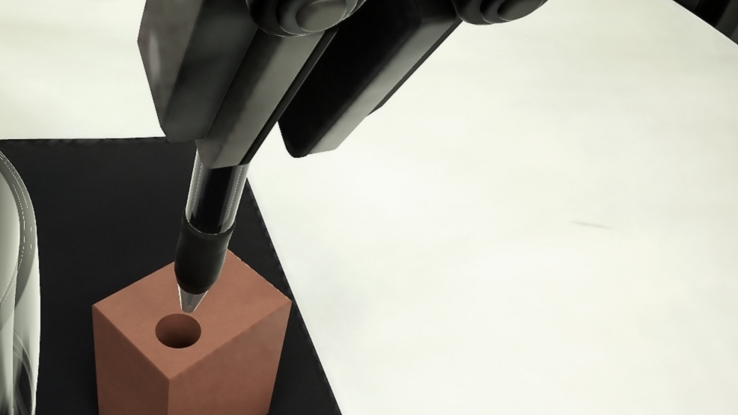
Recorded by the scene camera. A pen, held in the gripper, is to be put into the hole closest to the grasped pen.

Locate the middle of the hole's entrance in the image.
(178, 330)

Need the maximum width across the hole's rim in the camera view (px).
46 px

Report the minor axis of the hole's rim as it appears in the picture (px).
35 px

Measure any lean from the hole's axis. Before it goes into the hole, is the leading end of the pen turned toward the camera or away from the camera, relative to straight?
away

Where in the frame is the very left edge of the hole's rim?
(155, 329)

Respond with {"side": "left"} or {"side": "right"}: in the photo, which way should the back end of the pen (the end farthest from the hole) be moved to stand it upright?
{"side": "left"}

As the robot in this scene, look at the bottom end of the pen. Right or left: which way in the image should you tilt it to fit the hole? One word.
right

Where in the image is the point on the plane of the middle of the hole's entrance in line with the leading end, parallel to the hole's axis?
(185, 345)

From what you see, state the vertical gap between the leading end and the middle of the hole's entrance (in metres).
0.0146 m

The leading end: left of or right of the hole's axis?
Right

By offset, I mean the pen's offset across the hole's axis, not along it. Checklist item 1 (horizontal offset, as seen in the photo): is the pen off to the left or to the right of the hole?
Right

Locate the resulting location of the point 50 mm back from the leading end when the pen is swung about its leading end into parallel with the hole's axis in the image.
(200, 135)

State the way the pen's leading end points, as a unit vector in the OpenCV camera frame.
[-0.23, 0.53, 0.82]

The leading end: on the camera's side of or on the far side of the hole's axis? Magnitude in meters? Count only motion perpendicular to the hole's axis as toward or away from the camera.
Camera's side, 0.0049 m

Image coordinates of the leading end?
(188, 307)

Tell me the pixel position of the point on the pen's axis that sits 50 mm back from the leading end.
(218, 182)
